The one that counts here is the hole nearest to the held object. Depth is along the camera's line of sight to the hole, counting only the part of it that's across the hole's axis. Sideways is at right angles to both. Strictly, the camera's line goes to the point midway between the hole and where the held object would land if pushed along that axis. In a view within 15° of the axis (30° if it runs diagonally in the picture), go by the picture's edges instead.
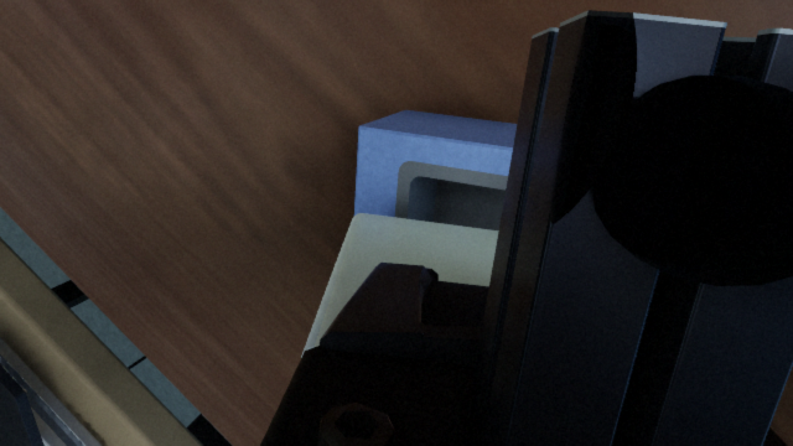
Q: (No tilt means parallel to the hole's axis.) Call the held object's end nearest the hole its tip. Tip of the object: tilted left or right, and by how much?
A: Left by 11°
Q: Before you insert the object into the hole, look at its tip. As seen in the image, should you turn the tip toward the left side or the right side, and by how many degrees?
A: The right side, 11 degrees
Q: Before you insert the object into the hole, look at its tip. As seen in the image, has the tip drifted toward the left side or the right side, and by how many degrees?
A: The left side, 11 degrees
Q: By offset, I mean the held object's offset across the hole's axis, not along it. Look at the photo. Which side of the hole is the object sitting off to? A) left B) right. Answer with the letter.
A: A
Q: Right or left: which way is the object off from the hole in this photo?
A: It's off to the left.
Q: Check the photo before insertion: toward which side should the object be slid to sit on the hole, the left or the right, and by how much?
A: The right, 10.4 mm
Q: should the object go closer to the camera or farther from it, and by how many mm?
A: closer to the camera, 9.9 mm
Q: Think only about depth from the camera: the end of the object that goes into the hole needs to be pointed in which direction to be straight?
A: Toward the camera
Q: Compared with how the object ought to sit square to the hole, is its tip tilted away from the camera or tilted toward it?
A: Away from the camera
